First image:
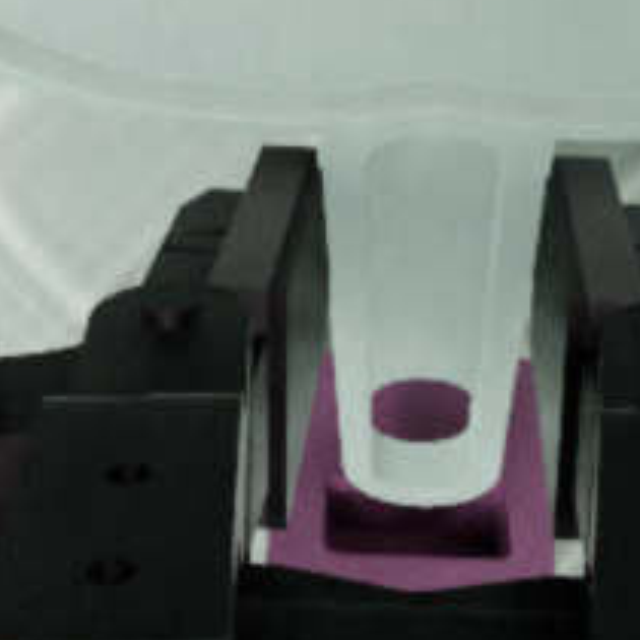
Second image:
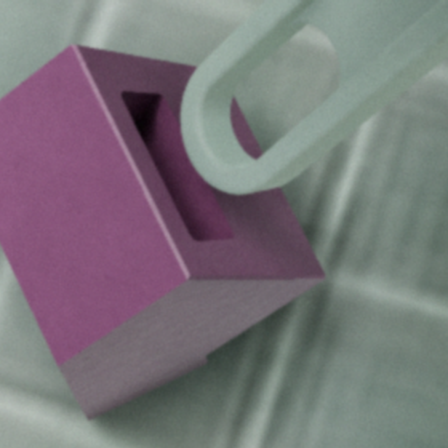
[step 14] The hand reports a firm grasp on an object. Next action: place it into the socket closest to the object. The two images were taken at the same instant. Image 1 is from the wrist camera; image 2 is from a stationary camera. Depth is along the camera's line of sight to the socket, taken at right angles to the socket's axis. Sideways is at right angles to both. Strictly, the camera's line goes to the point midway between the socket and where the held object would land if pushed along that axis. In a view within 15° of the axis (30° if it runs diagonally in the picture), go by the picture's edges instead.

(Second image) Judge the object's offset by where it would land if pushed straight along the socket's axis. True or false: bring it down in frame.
False

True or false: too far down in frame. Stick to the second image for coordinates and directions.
True

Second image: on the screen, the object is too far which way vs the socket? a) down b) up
a

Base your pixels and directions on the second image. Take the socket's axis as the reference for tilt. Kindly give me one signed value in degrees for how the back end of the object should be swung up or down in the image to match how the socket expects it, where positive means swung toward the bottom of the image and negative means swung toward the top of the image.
+5°

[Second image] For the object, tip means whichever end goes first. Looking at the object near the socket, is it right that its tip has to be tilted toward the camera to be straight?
Yes

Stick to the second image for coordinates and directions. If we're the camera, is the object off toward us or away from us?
away from us
